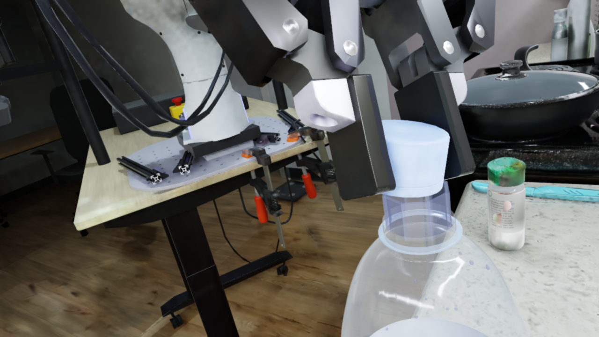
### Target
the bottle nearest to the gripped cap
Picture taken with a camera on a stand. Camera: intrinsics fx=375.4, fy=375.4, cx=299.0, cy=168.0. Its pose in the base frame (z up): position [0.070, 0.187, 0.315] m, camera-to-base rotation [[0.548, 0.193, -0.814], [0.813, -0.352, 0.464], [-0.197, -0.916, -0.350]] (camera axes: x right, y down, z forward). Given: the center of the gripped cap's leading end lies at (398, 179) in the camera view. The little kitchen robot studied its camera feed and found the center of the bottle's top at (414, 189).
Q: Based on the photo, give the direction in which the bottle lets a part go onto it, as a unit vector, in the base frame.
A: [0.00, 0.00, -1.00]
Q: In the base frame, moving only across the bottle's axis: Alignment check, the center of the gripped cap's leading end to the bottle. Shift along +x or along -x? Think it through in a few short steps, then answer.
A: Move right ≈ 5.4 mm, along [0.72, 0.69, 0.00]
Move to the far side ≈ 3.0 mm, along [-0.69, 0.72, 0.00]
x: 5.4 × 0.72 + 3.0 × -0.69 = 1.8 mm
Answer: +x
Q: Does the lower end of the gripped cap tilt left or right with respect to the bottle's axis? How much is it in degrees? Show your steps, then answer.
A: Lower end at (398, 179)
10 mm back along its center line: (401, 153)
If it were straight, that would be at (395, 153)
The difference has a component of 6.3 px right
At about 2.97 px/mm, that's 6.3 / 2.97 = 2.1 mm
Its rear end leans asin(2.1 / 10) = 12° that way, so its lower end points left
Answer: left, 12 degrees
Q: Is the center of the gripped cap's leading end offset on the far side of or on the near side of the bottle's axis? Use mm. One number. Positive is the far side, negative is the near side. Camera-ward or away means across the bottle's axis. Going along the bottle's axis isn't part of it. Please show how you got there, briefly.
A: Lower end at (398, 179), bottle at (414, 189)
Gap along the axis ≈ 5.7 mm
Pushed straight on, it lands at (399, 193)
Its miss has a component of 3.6 px to the near side
Scale that way ≈ 1.22 px/mm
Offset = 3.6 / 1.22 = 3.0 mm
Answer: -3.0
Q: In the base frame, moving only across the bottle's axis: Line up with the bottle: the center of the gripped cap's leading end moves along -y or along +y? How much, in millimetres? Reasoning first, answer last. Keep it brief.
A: Move right ≈ 5.4 mm, along [0.72, 0.69, 0.00]
Move to the far side ≈ 3.0 mm, along [-0.69, 0.72, 0.00]
y: 5.4 × 0.69 + 3.0 × 0.72 = 5.9 mm
Answer: +y, 5.9 mm
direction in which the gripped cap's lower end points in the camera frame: [-0.02, 0.93, 0.36]
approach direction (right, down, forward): [0.20, 0.92, 0.35]
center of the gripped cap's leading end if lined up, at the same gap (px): (413, 174)
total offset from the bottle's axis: 6.2 mm
